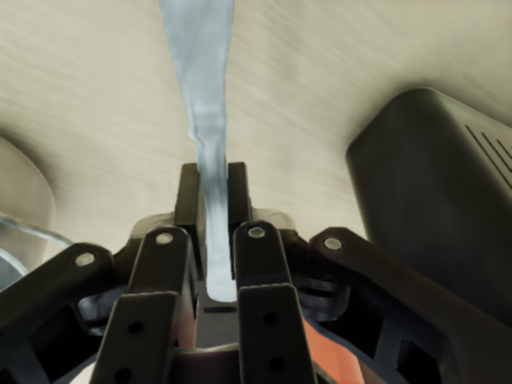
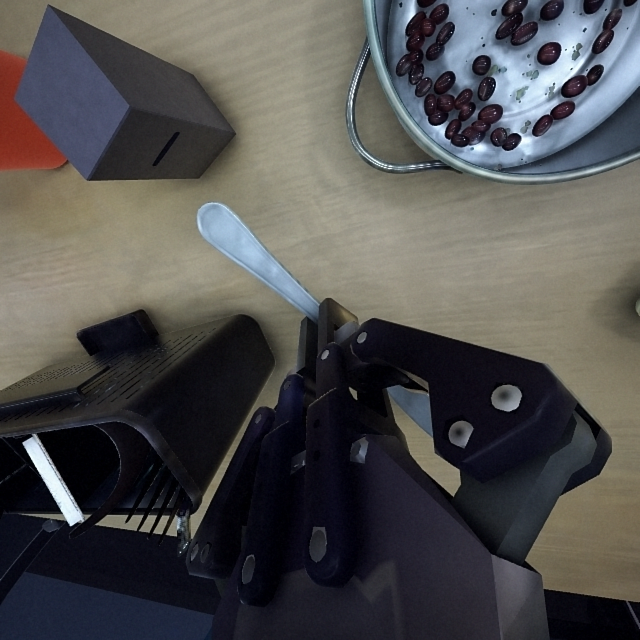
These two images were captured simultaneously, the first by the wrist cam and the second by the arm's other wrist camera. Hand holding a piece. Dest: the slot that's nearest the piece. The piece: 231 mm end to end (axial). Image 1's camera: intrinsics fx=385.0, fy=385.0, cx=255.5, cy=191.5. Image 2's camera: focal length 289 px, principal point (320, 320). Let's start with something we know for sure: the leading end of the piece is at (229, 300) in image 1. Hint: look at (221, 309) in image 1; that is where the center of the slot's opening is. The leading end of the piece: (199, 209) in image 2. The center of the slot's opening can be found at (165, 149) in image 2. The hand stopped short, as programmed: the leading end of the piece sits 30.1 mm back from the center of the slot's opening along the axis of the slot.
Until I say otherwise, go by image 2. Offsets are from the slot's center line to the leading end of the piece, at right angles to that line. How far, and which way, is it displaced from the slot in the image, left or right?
4.8 mm left
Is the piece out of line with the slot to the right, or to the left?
left
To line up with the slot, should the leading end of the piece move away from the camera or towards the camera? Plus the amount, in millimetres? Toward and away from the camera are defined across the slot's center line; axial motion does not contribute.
away, 6.2 mm
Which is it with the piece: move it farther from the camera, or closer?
Move it farther from the camera, 6.2 mm.
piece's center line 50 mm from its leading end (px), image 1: (222, 241)
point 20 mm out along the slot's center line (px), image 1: (225, 294)
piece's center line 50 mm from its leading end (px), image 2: (283, 283)
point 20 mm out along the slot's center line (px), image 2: (196, 187)
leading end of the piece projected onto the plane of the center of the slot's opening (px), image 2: (151, 149)
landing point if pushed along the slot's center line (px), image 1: (224, 322)
